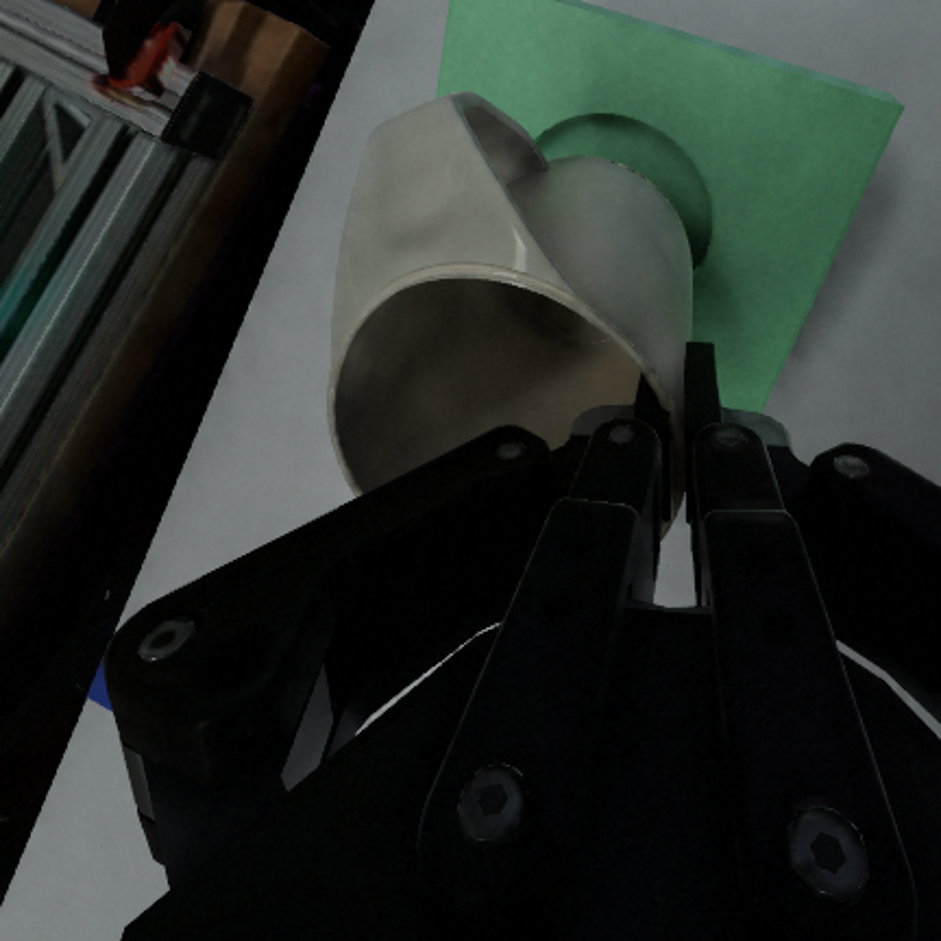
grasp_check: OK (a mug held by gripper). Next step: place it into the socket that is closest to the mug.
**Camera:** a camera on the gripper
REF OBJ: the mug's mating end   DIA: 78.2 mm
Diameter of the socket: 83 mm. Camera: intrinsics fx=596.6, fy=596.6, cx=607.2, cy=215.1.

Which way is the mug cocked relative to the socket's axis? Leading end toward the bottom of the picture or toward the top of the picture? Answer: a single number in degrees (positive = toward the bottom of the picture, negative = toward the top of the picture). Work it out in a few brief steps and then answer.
Leading end at (585, 255)
50 mm back along its center line: (552, 322)
If it were straight, that would be at (535, 322)
The difference has a component of 1.8 px toward the top of the picture
At about 3.01 px/mm, that's 1.8 / 3.01 = 0.6 mm
Its back end leans asin(0.6 / 50) = 1° that way, so its leading end points toward the bottom of the picture
So: 1

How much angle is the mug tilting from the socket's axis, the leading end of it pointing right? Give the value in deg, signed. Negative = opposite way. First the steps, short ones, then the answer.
Leading end at (585, 255)
50 mm back along its center line: (552, 322)
If it were straight, that would be at (535, 322)
The difference has a component of 17.0 px right
At about 3.26 px/mm, that's 17.0 / 3.26 = 5.2 mm
Its back end leans asin(5.2 / 50) = 6° that way, so its leading end points left
So: -6

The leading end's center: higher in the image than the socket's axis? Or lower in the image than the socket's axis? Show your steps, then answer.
Leading end at (585, 255), socket at (606, 218)
Gap along the axis ≈ 21.3 mm
Pushed straight in, it lands at (600, 234)
Its miss has a component of 17.2 px toward the bottom of the picture
Scale that way ≈ 2.34 px/mm
Offset = 17.2 / 2.34 = 7.4 mm
So: lower

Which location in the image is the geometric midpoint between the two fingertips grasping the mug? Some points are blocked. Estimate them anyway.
(680, 377)

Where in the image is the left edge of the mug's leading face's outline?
(486, 249)

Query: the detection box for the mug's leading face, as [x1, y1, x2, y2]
[487, 155, 689, 345]

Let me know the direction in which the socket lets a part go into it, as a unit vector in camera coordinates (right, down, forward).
[0.26, -0.33, 0.91]

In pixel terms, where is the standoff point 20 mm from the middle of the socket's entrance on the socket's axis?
(592, 236)

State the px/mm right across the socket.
2.5

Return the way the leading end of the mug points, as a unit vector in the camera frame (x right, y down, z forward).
[0.15, -0.33, 0.93]

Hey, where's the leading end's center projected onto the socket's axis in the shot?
(591, 237)
